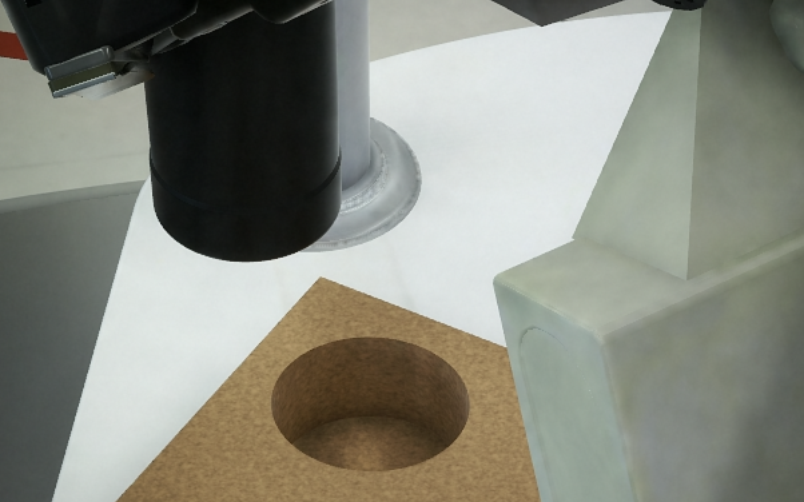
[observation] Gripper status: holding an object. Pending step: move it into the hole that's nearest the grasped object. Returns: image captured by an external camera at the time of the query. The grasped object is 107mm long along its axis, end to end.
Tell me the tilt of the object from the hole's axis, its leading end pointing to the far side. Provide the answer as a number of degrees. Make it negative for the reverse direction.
0
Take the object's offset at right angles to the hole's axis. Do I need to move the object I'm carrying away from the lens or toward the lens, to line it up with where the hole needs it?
I need to move it toward the lens.
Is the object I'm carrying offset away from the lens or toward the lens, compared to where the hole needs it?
It's offset away from the lens.
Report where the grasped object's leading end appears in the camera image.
[248, 207]
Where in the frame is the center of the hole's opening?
[370, 402]
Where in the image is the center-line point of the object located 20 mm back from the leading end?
[243, 115]
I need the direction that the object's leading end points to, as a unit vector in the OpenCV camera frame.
[0.00, 0.74, 0.67]
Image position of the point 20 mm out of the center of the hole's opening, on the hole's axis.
[369, 318]
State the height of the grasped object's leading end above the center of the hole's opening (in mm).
35
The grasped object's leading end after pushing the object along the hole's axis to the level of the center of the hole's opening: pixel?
[255, 355]
